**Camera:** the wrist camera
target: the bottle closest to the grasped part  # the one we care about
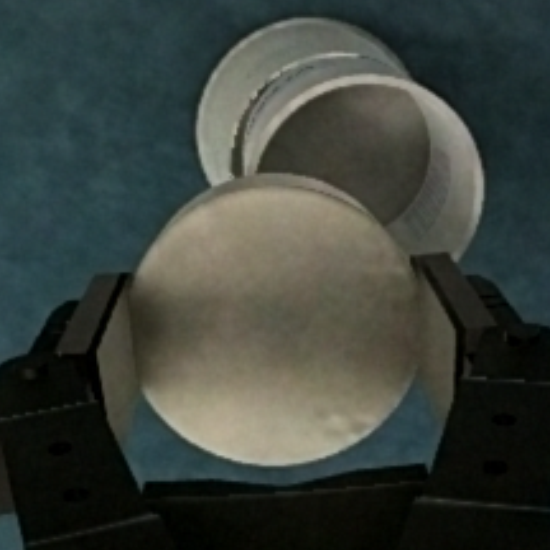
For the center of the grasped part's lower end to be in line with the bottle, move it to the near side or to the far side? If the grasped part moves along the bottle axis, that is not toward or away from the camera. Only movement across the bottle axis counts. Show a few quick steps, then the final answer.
Leading end at (273, 302), bottle at (366, 196)
Gap along the axis ≈ 2.7 mm
Pushed straight on, it lands at (273, 297)
Its miss has a component of 72.6 px to the far side
Scale that way ≈ 4.71 px/mm
Offset = 72.6 / 4.71 = 15.4 mm
Answer: near side
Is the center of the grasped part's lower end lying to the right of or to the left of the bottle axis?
left
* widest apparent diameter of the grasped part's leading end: 262 px
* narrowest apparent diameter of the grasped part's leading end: 247 px
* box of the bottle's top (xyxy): [244, 74, 483, 309]
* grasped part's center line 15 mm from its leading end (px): (275, 328)
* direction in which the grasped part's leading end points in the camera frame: [-0.05, -0.15, 0.99]
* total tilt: 4°
